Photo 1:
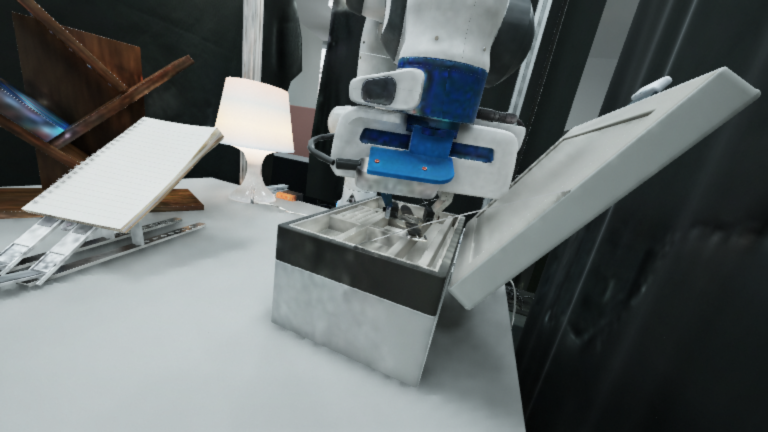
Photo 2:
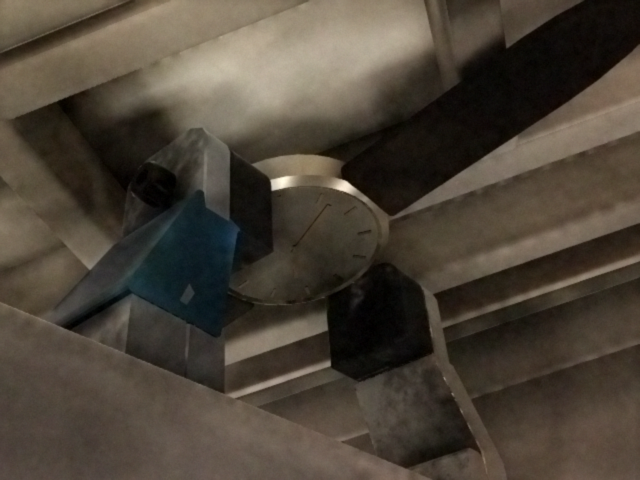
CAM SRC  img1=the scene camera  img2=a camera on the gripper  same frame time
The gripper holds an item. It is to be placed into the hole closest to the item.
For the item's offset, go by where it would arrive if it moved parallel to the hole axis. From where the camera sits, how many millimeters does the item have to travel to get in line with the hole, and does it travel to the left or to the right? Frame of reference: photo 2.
0.6 mm, to the left
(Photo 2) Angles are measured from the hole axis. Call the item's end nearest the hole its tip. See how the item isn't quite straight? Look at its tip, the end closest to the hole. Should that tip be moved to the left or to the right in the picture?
Left
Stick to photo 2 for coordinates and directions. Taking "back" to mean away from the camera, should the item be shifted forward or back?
forward
